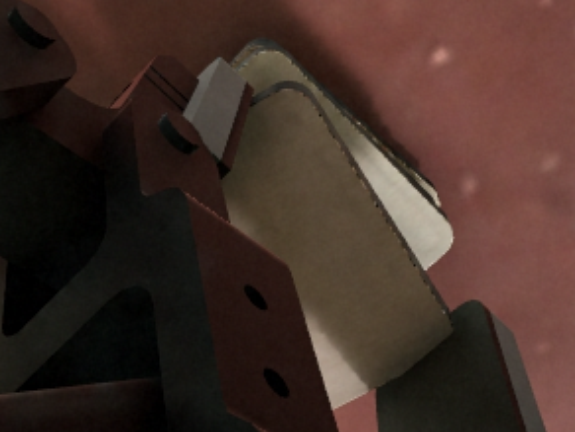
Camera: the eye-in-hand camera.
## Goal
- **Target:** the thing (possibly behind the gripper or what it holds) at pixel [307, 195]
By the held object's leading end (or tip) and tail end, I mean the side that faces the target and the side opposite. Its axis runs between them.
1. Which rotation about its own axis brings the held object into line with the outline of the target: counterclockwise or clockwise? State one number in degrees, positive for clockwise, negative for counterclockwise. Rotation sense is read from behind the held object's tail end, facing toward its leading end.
-13
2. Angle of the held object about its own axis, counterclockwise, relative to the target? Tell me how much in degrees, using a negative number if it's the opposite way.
-13
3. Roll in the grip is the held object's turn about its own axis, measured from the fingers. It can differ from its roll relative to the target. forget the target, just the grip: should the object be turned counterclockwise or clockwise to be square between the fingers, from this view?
counterclockwise
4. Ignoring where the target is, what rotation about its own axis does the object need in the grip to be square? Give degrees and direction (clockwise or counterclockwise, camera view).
14° counterclockwise
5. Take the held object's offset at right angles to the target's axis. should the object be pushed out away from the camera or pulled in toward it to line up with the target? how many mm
pulled in toward the camera, 1 mm
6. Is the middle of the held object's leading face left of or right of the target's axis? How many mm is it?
0 mm
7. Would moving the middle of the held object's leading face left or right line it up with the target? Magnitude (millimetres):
0 mm
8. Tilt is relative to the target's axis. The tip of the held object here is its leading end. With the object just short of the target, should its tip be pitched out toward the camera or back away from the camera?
Back away from the camera
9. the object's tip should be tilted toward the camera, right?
no
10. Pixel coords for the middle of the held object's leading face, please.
(300, 246)
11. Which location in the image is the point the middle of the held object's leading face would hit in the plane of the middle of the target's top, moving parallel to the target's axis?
(304, 199)
